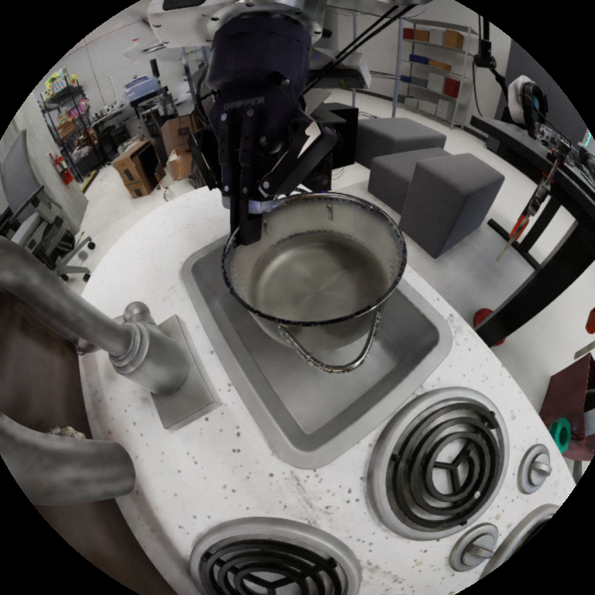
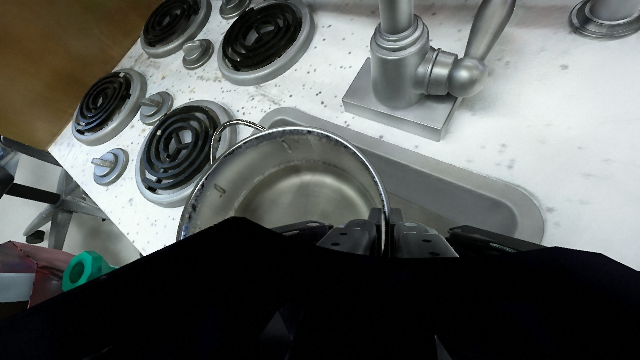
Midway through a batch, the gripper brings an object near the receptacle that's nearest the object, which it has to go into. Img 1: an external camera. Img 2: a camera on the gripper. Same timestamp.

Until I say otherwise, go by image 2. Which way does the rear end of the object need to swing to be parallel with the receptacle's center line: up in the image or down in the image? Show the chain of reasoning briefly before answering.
Leading end at (305, 239)
50 mm back along its center line: (282, 225)
If it were straight, that would be at (275, 227)
The difference has a component of 3.9 px up in the image
At about 1.68 px/mm, that's 3.9 / 1.68 = 2.3 mm
Its rear end leans asin(2.3 / 50) = 3° that way, so its leading end points down in the image
Final answer: Down

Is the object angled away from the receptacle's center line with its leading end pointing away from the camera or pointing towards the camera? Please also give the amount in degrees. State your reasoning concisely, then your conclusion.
If it were straight, the object would be seen about 23° from end-on
It's seen about 19° from end-on
Its rear end leans 23 - 19 = 4° towards the camera, so its leading end points away from the camera
Final answer: Away, 4°

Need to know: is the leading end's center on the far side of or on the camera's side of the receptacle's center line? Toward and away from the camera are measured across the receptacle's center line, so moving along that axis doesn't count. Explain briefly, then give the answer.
Image 2: leading end at (305, 239), receptacle at (324, 232)
Image 1: leading end at (317, 291), receptacle at (301, 295)
Let g be the gap along the axis, d the offset away from image 2's camera, and s the offset downward in image 2
s ≈ 10.7 mm
In image 2 it looks 10.4 mm out along the axis: 0.35 g + 0.94 d - 0.07 s = 10.4
In image 1 it looks 2.8 mm out along the axis: 0.53 g - 0.67 d + 0.51 s = 2.8
Solving: g = 6.8 mm, d = 9.3 mm
Final answer: Far side
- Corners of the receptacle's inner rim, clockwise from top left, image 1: (188, 264), (301, 205), (444, 335), (302, 458)
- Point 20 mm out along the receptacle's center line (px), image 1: (300, 283)
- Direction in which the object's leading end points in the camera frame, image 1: [0.14, 0.54, 0.83]
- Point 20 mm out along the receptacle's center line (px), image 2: (316, 228)
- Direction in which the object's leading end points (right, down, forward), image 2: [0.24, 0.37, 0.90]
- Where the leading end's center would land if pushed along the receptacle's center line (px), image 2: (309, 240)
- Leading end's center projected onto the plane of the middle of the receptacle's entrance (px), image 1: (317, 295)

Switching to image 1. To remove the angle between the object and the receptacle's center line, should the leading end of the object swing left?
Yes

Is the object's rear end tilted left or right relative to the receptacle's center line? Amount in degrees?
Left, 5°
